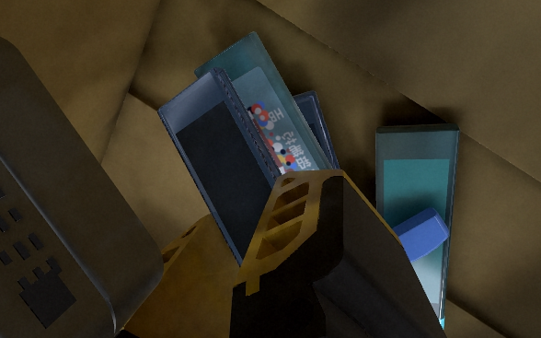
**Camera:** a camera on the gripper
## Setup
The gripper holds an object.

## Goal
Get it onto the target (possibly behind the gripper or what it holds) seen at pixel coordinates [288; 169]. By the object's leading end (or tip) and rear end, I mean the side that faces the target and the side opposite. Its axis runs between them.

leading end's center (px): (256, 203)
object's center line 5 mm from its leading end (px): (250, 206)
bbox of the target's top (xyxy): [194, 41, 372, 270]
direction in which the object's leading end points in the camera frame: [0.42, -0.17, 0.89]
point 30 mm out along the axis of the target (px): (271, 206)
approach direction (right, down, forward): [0.32, -0.46, 0.83]
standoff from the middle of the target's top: 29 mm
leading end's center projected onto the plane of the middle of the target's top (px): (274, 169)
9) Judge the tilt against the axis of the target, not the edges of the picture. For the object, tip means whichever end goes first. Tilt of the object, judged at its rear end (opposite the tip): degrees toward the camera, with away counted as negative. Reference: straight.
13°
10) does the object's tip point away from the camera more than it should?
yes
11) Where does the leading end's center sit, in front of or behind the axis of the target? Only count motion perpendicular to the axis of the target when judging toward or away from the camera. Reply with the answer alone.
behind
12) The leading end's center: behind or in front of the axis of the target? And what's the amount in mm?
behind, 3 mm
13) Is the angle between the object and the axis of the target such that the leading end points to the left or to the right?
right
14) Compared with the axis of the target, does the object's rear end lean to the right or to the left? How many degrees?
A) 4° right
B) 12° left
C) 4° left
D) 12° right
B
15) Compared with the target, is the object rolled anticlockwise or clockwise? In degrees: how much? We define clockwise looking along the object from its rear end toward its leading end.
anticlockwise, 4°
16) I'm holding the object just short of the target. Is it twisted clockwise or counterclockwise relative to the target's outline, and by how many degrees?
Counterclockwise, 4 degrees.
